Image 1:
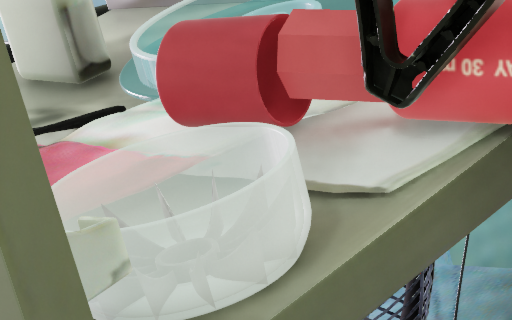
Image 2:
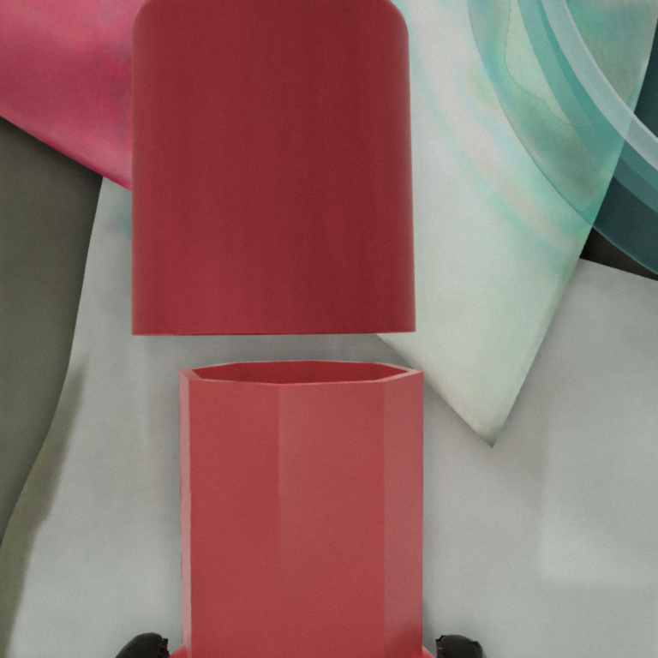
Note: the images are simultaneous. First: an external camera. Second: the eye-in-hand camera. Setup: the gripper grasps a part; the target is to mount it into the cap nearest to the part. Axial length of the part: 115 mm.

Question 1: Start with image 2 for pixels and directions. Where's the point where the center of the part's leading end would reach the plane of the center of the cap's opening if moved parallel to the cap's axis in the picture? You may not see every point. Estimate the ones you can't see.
(298, 333)

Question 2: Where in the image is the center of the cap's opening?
(275, 333)

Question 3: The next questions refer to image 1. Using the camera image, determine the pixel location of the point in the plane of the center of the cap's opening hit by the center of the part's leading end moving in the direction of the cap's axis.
(288, 54)

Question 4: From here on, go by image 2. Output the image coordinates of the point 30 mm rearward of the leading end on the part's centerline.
(299, 624)

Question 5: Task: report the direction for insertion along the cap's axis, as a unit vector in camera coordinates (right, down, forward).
[-0.01, -1.00, 0.01]

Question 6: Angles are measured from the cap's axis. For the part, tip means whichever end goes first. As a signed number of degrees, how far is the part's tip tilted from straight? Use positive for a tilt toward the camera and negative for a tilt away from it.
+3°

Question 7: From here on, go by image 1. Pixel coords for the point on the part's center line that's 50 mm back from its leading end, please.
(450, 58)

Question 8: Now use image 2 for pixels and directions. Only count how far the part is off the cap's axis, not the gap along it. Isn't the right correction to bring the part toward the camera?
No

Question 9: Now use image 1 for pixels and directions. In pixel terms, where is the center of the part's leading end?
(301, 54)

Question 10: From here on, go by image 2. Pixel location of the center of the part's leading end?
(299, 370)

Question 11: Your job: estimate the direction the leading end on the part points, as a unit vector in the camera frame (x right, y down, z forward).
[0.00, -1.00, -0.05]

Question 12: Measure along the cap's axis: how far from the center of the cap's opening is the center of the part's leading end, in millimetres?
4.3 mm

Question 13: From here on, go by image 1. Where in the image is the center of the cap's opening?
(286, 70)

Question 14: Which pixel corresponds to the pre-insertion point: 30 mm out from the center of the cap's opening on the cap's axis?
(373, 67)

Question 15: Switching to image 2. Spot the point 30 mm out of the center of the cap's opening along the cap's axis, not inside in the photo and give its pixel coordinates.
(279, 581)

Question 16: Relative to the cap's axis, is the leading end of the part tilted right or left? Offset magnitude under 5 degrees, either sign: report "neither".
neither

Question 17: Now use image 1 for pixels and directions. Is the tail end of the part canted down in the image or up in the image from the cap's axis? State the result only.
down

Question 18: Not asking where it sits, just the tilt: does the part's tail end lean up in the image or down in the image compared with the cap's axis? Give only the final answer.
down
